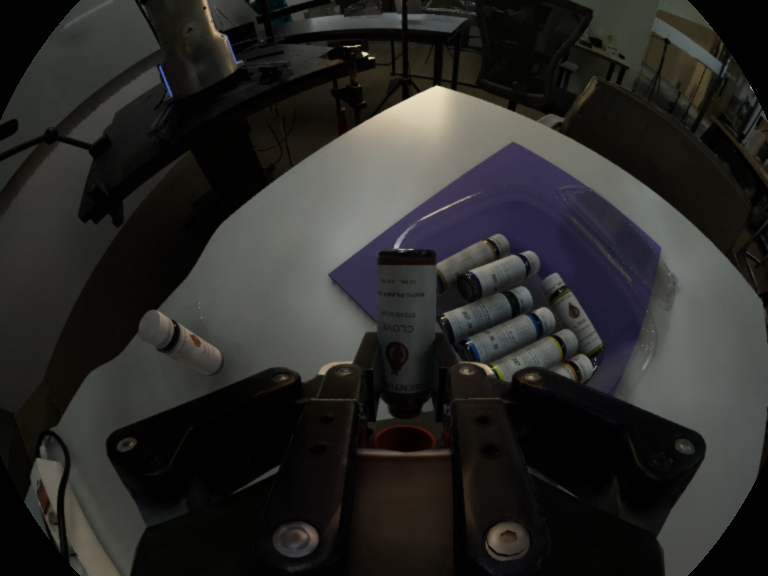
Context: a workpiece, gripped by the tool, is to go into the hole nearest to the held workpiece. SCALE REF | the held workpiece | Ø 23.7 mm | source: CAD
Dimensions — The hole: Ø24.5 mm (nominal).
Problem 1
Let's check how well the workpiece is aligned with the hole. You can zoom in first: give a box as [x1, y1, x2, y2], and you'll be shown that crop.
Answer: [140, 206, 510, 576]
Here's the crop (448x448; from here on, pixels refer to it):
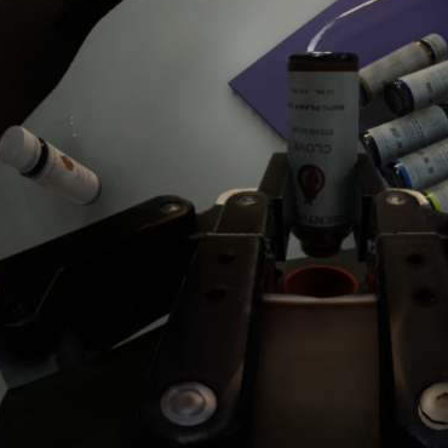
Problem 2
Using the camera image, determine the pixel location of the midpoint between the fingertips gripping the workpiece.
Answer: (321, 178)
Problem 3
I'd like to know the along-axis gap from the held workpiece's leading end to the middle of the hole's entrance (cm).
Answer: 1.23
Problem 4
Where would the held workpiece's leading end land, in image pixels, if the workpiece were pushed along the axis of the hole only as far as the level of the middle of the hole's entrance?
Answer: (319, 273)
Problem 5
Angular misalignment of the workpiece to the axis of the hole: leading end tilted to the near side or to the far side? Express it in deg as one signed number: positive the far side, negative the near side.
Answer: 0.7
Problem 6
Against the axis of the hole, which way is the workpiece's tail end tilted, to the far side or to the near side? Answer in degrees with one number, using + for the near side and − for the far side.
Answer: 0.7
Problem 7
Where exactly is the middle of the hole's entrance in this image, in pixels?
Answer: (320, 284)
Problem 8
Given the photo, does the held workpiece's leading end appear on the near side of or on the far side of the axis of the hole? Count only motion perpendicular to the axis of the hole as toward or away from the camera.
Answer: Far side
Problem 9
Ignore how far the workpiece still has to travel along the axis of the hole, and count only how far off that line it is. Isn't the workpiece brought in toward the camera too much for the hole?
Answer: No
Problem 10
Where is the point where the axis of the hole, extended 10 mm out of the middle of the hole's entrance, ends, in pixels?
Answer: (322, 262)
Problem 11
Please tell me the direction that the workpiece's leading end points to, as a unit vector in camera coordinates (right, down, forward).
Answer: [0.00, 0.99, 0.10]
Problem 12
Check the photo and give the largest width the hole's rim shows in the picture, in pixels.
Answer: 67
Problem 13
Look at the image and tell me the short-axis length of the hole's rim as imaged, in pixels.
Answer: 38
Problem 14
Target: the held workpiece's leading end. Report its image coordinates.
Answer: (320, 246)
